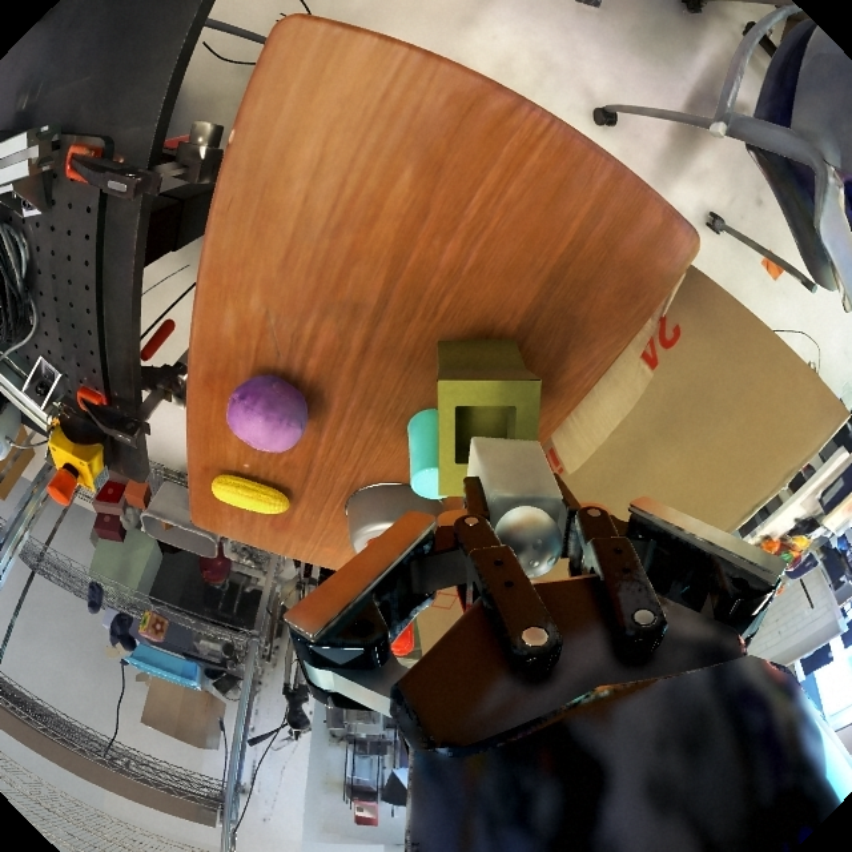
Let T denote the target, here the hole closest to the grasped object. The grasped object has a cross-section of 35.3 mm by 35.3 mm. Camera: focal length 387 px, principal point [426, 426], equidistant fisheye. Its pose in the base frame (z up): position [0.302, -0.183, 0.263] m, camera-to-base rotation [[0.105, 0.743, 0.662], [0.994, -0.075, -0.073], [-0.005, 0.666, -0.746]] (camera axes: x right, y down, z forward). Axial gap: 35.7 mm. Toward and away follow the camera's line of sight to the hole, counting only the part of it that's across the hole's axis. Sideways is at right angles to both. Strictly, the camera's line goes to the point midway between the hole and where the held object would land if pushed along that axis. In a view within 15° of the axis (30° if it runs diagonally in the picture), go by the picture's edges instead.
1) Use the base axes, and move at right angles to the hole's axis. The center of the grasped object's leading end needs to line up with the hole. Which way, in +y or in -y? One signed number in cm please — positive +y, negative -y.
-0.47

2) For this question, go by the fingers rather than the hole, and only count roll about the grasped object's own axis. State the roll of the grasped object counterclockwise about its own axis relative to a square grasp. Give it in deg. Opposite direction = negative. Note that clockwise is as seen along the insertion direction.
-6.1

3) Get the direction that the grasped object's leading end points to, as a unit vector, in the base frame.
[0.42, -0.01, -0.91]

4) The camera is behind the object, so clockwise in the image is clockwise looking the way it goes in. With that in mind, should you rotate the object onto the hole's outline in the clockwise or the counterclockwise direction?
Rotate it in the counterclockwise direction.

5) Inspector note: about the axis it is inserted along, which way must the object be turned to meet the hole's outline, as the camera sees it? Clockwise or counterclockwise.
counterclockwise

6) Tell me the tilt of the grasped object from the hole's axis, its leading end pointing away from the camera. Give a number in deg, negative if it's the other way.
-0.7

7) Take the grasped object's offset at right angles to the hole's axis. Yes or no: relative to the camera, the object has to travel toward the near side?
Yes

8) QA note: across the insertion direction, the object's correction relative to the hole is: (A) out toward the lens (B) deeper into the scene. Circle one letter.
A

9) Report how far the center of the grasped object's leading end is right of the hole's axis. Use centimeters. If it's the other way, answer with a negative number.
0.25
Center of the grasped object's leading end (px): [501, 470]
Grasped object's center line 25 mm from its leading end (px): [509, 492]
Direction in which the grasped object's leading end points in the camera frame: [0.03, -0.29, 0.96]
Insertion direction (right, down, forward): [0.05, -0.28, 0.96]
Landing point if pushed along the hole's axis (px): [493, 447]
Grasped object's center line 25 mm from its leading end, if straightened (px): [508, 491]
